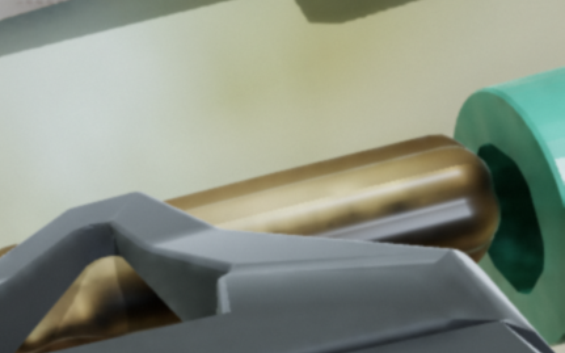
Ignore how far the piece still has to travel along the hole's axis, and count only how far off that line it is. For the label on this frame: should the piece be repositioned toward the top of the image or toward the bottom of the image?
Bottom

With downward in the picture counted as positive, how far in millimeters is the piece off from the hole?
-4.6 mm

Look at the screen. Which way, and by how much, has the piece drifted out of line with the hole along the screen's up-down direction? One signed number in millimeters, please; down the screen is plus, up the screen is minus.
-4.6 mm

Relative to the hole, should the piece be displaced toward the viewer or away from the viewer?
Away from the viewer

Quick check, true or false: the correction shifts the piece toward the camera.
False
